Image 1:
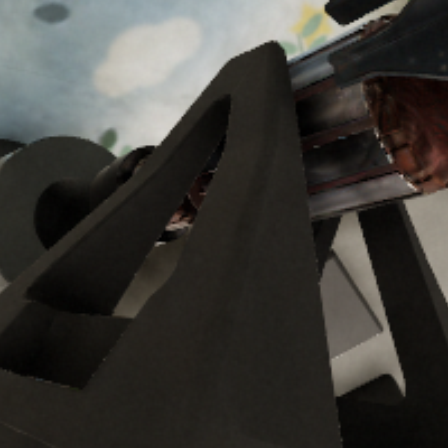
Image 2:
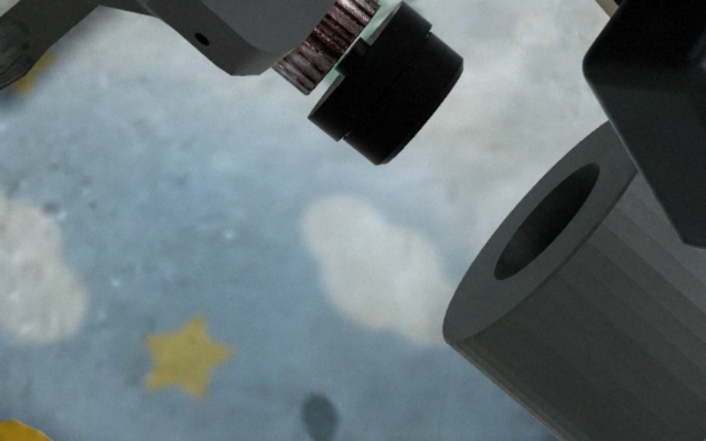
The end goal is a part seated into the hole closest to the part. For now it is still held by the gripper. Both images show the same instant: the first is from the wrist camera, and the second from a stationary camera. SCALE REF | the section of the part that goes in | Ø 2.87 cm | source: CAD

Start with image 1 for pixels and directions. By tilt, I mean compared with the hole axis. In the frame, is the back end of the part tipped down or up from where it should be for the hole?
up
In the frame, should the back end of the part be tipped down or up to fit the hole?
down
